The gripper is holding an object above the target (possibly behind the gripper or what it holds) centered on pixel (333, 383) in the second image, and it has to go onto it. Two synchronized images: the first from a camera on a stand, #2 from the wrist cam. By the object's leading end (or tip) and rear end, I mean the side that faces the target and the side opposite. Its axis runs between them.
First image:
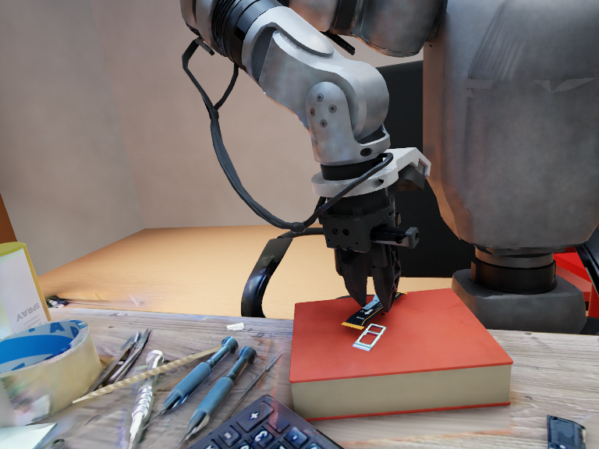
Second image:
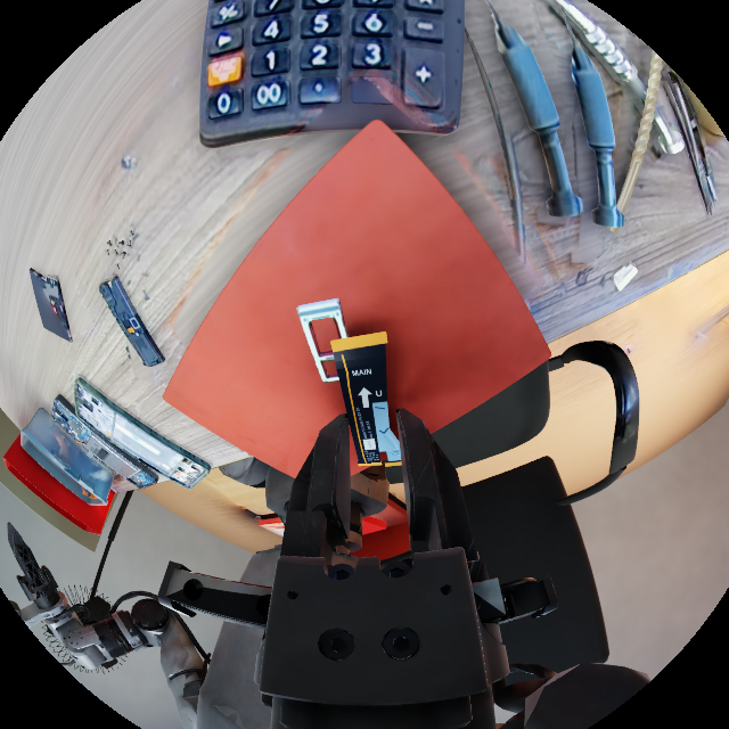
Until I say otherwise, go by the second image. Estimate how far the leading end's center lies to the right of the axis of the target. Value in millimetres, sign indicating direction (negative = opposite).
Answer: 16
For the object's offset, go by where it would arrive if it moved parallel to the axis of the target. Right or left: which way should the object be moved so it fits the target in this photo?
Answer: left
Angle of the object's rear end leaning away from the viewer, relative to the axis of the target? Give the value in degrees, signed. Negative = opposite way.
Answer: 5
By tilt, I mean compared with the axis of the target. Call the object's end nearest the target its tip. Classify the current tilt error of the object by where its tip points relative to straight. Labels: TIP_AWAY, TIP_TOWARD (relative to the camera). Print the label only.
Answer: TIP_TOWARD
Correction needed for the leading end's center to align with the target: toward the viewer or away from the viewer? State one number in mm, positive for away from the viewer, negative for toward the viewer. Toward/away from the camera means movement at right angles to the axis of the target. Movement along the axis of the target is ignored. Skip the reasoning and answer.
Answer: -14
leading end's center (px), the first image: [377, 307]
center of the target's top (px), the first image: [383, 326]
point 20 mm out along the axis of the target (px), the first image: [382, 305]
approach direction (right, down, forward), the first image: [0.11, 0.96, 0.27]
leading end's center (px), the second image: [369, 419]
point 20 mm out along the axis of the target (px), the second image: [328, 418]
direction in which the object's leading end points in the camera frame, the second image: [0.00, -0.69, 0.73]
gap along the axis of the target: 7 mm
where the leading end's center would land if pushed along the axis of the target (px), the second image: [369, 407]
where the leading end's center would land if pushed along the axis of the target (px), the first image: [378, 313]
